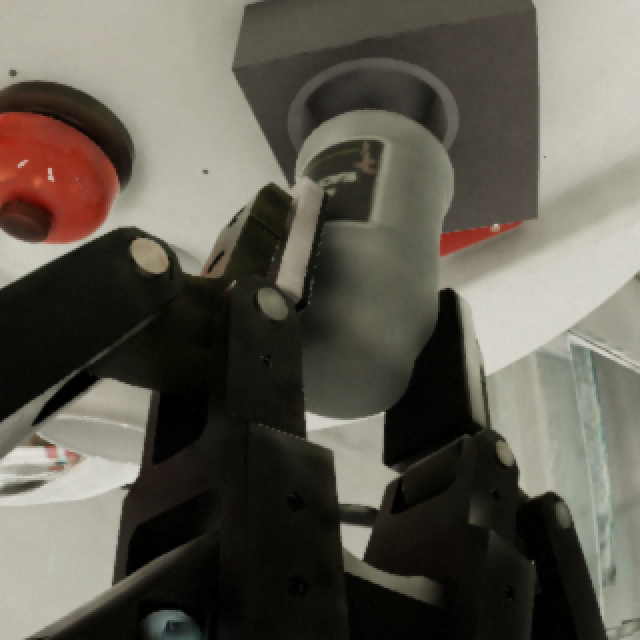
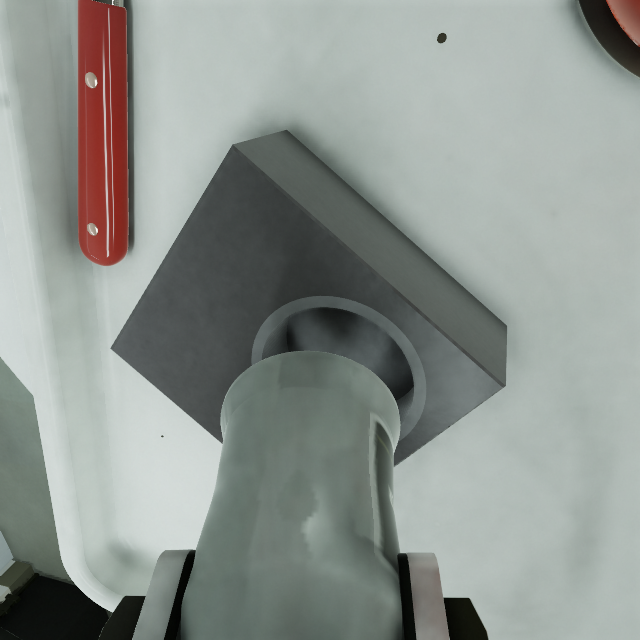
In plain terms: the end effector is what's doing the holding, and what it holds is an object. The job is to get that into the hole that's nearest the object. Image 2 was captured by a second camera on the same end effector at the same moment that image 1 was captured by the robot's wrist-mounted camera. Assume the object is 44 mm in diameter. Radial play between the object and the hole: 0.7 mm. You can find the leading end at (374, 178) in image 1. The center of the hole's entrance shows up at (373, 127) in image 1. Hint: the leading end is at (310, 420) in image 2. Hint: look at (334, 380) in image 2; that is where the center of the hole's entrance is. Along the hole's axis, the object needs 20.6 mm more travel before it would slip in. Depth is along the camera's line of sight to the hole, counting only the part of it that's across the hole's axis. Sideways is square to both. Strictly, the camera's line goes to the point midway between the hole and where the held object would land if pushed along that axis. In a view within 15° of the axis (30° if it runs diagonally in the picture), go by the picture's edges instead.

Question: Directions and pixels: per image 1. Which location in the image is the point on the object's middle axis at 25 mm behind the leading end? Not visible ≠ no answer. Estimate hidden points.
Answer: (363, 234)
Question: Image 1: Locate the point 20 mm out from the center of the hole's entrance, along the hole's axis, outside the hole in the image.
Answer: (376, 176)
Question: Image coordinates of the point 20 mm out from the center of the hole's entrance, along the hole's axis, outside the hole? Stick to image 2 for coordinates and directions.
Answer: (310, 421)
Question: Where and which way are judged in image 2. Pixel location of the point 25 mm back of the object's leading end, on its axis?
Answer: (303, 503)
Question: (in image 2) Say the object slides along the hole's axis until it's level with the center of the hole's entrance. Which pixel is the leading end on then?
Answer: (335, 378)
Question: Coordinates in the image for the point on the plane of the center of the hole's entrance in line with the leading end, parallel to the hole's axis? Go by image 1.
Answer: (371, 128)
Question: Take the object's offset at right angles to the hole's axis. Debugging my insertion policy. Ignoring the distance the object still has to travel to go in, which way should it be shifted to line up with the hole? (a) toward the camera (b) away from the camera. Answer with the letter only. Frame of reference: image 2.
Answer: b
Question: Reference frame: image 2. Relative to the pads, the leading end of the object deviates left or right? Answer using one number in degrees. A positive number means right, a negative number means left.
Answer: 0
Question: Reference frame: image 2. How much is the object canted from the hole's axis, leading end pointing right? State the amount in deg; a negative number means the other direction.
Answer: -17
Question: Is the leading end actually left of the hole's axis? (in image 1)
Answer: Yes
